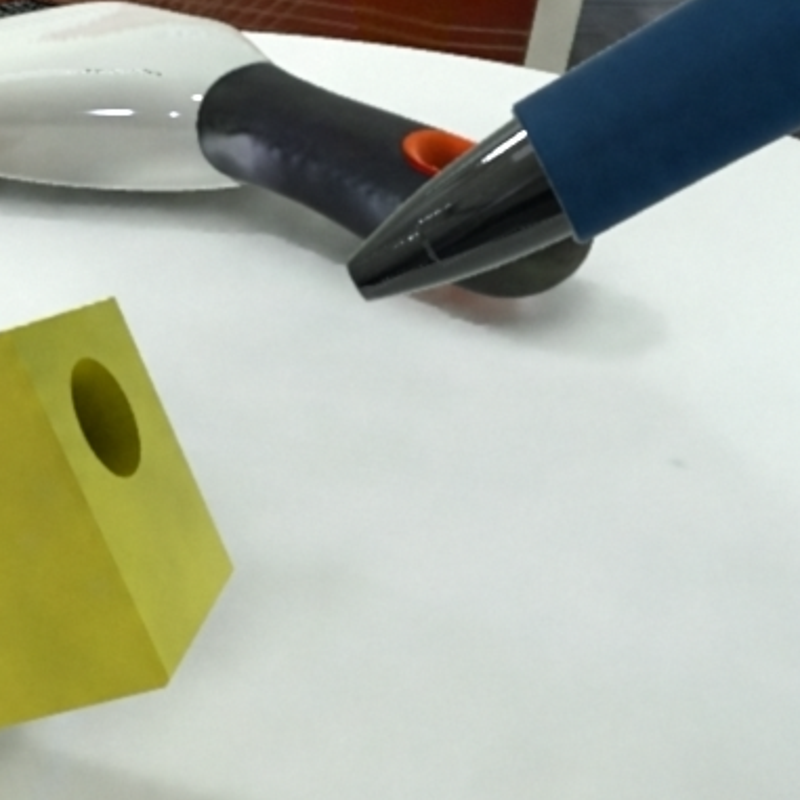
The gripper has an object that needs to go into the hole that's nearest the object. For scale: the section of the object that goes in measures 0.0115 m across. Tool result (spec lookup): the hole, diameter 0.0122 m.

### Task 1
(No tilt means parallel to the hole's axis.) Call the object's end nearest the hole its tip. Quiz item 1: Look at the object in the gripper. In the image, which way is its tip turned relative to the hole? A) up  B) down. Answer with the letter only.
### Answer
B

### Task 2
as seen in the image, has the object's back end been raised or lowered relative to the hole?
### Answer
it's been raised.

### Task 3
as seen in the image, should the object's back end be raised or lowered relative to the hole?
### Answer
it should be lowered.

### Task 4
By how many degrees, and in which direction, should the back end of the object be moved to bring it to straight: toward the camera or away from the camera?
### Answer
3°, away from the camera

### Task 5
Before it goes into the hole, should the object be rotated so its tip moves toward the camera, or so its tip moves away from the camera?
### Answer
It should be rotated so its tip moves toward the camera.

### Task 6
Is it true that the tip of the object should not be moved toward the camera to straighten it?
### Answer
No

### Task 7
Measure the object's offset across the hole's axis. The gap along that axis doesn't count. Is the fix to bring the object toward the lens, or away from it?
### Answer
Away from the lens, 1.0 mm.

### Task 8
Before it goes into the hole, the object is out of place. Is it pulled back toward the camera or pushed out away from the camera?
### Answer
Pulled back

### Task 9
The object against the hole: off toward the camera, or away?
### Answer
toward the camera

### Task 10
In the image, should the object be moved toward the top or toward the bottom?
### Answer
Bottom

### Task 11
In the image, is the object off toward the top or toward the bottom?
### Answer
Top
